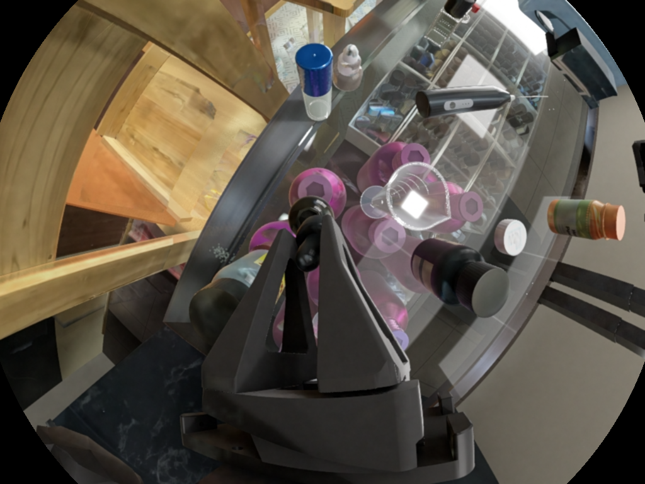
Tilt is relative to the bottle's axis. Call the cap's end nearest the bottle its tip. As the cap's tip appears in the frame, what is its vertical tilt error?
Tip tilted up
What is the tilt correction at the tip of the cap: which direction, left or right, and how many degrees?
Left, 9°
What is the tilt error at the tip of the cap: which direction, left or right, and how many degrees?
Right, 9°
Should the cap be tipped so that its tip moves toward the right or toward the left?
Its tip should move toward the left.
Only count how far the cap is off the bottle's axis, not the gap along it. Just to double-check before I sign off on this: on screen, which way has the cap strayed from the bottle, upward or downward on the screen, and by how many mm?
Downward, 6.0 mm
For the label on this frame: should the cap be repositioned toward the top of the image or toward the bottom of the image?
Top
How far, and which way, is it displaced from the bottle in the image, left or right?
8.1 mm right
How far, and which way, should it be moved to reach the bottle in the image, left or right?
8.1 mm left
